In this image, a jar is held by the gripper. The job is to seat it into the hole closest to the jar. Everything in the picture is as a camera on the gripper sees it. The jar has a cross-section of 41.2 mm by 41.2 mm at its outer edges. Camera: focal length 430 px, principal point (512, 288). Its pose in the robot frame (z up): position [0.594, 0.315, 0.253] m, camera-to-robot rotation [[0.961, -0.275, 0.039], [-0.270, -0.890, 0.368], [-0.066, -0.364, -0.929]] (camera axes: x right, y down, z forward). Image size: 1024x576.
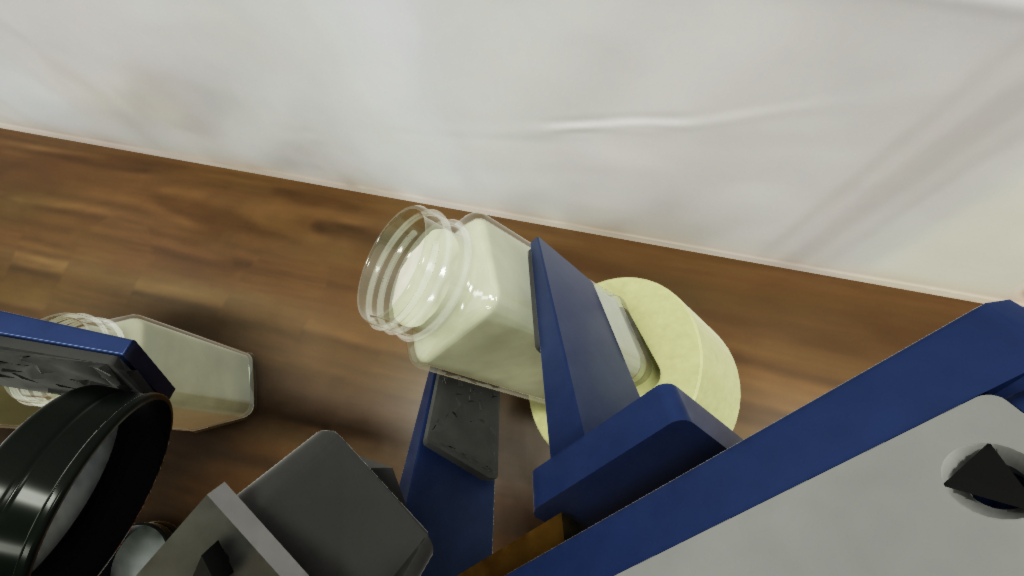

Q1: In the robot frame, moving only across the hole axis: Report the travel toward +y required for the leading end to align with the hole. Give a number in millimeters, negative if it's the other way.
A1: -2

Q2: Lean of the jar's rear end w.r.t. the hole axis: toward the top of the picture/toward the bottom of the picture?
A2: Down

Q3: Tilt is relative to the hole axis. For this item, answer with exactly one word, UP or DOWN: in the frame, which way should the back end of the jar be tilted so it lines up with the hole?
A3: UP

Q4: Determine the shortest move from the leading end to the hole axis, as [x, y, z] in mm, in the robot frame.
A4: [-1.9, -1.5, -0.7]

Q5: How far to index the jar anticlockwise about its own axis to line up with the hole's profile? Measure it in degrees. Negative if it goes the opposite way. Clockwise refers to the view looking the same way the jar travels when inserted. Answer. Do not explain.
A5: +5

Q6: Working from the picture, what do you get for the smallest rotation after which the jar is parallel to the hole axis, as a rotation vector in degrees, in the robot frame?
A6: [-2, 3, -3]

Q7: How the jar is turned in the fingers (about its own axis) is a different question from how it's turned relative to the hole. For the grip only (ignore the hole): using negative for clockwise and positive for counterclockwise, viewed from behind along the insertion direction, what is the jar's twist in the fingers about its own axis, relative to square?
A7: -7°

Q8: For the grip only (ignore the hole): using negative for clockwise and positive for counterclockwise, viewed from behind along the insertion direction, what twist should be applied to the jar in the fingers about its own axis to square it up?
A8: 7°

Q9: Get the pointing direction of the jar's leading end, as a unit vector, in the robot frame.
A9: [0.60, -0.28, -0.75]

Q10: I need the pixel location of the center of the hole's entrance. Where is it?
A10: (602, 364)

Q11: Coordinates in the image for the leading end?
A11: (596, 354)

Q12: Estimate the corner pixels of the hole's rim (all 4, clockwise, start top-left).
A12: (552, 352), (622, 301), (666, 379), (580, 432)

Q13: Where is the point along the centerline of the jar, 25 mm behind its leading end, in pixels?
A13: (559, 337)

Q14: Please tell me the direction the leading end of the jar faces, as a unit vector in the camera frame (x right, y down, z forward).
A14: [0.70, 0.35, 0.62]

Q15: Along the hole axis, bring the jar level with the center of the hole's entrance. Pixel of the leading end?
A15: (605, 359)
